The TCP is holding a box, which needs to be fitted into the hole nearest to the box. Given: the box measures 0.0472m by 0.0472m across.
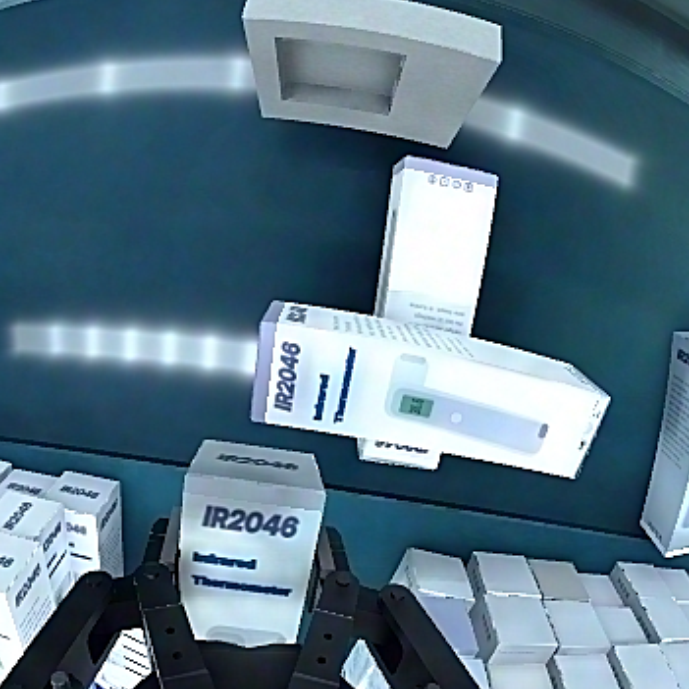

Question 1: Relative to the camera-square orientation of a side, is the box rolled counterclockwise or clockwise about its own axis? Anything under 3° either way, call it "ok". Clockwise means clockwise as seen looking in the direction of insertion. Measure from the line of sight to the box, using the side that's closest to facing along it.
ok

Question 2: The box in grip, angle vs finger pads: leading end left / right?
Right

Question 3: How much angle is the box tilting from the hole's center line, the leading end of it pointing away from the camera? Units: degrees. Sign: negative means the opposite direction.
-6

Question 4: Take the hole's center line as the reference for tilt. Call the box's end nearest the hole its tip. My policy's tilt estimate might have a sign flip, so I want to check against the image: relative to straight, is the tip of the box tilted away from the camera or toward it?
The tip is tilted toward the camera.

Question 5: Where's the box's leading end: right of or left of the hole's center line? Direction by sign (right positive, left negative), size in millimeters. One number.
-5.7

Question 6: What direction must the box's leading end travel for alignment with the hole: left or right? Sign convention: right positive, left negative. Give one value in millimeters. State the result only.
+5.7
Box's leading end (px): (257, 462)
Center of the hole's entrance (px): (337, 77)
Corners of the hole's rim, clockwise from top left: (274, 36), (406, 55), (388, 116), (281, 100)
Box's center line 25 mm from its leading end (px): (249, 522)
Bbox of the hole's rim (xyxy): [274, 36, 406, 116]
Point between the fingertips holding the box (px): (246, 534)
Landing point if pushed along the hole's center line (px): (323, 75)
